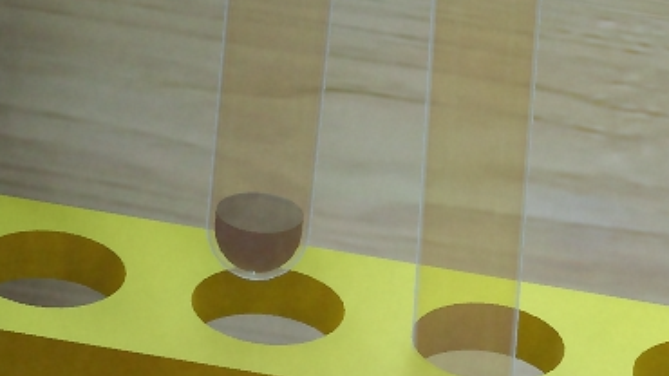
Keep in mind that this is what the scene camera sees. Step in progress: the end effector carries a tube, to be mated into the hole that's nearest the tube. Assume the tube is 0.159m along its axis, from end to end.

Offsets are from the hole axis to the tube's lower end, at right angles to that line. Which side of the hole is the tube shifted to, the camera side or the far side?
The far side, 2.1 mm.
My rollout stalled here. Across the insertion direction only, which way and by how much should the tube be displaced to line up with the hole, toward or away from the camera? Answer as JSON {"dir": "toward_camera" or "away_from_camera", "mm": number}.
{"dir": "toward_camera", "mm": 2.1}
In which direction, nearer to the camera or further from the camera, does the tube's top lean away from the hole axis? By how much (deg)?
2 degrees further
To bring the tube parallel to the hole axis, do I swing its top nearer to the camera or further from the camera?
nearer
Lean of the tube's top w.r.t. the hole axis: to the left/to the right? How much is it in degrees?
0 degrees
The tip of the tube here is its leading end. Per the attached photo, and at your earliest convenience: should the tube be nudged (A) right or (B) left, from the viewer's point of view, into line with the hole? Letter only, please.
A
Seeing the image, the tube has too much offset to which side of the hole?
The left
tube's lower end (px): (254, 273)
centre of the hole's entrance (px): (268, 305)
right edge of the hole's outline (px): (345, 313)
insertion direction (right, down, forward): [-0.12, 0.87, 0.48]
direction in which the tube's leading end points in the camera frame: [-0.11, 0.89, 0.45]
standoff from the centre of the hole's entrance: 3.8 mm
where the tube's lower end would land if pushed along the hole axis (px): (252, 296)
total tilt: 2 degrees
